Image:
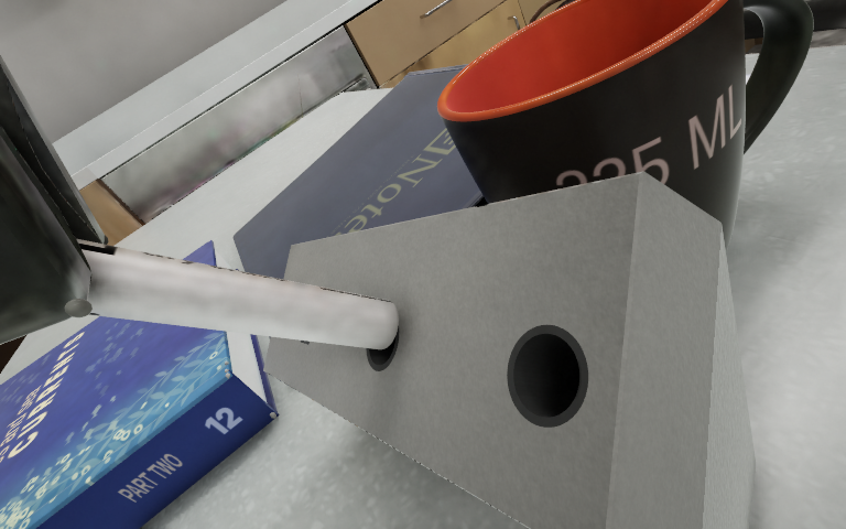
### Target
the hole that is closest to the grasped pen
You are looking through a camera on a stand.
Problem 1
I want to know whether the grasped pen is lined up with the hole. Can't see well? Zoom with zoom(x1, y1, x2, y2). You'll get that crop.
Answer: zoom(220, 200, 460, 440)
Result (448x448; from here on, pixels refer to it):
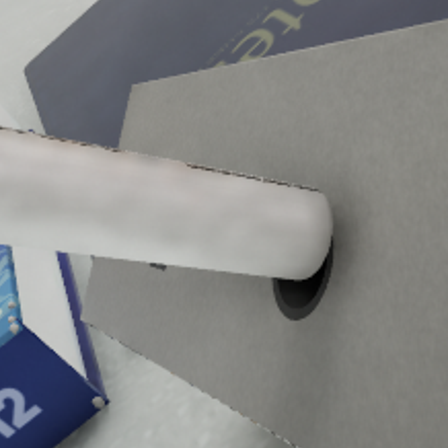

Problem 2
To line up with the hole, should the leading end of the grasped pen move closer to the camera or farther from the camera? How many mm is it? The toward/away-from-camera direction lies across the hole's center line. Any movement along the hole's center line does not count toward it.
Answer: 4.4 mm farther

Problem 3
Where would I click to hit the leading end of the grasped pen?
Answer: (310, 234)

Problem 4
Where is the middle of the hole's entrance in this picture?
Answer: (301, 261)

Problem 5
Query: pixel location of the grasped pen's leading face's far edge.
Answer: (288, 231)

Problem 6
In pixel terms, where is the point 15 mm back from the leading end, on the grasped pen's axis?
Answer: (182, 213)

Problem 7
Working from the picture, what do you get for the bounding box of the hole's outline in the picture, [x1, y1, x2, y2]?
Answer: [277, 214, 327, 309]

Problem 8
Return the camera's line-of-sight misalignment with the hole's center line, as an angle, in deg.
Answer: 59

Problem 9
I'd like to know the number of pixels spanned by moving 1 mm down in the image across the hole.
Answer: 8.9

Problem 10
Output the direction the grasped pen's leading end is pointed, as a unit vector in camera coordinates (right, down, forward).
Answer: [0.80, 0.21, 0.56]

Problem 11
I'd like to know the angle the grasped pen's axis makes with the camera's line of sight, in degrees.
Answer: 59

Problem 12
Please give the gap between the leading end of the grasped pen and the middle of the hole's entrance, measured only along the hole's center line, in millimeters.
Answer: 2.0

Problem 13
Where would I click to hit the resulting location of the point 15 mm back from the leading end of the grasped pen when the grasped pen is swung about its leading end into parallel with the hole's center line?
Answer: (183, 211)
